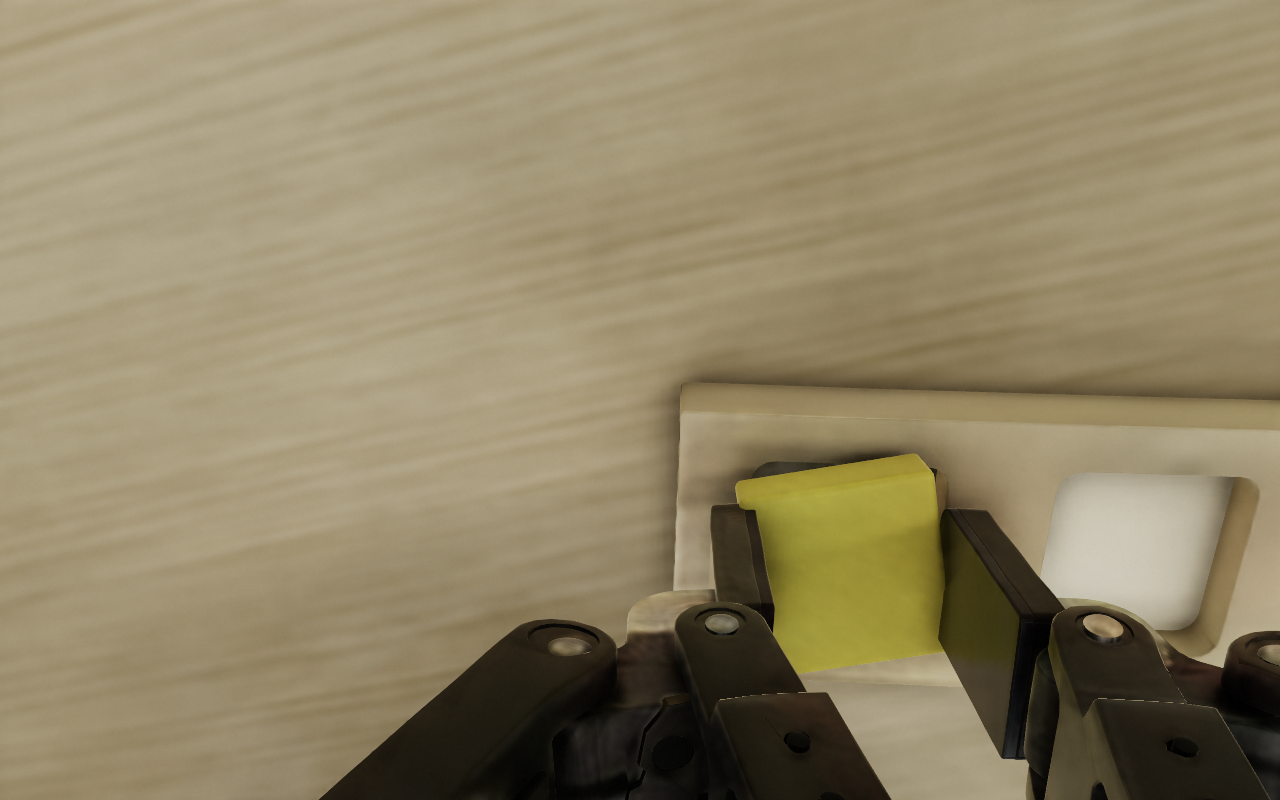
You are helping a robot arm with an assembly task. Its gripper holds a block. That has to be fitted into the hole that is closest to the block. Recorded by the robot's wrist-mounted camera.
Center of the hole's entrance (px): (841, 557)

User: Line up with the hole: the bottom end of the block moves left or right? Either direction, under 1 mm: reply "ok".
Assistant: ok

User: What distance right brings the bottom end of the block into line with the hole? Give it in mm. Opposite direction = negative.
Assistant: 0.5
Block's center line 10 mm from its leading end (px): (847, 576)
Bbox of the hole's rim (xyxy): [738, 460, 952, 648]
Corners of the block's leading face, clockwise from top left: (733, 479), (917, 450), (937, 623), (760, 649)
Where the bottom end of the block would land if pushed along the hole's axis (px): (832, 534)
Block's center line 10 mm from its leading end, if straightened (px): (845, 585)

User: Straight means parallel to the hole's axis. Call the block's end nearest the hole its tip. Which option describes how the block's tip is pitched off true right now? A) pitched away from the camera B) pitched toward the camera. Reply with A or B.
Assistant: A

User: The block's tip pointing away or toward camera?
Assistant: away
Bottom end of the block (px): (837, 552)
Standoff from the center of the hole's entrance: 6.0 mm

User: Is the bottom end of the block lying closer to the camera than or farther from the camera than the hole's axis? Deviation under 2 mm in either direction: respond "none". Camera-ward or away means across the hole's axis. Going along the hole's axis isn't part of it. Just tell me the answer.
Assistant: Closer

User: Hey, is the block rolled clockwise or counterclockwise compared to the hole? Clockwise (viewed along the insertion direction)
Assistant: Counterclockwise

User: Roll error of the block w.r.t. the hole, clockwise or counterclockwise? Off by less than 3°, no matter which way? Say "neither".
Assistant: Counterclockwise

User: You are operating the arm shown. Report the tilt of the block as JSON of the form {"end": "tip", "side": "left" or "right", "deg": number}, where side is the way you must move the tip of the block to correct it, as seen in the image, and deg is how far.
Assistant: {"end": "tip", "side": "right", "deg": 4}

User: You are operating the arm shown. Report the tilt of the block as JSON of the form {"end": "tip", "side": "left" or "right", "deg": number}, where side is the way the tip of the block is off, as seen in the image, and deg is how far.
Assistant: {"end": "tip", "side": "left", "deg": 4}

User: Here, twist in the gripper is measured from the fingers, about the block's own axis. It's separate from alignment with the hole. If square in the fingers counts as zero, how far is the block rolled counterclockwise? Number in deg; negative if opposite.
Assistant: 10
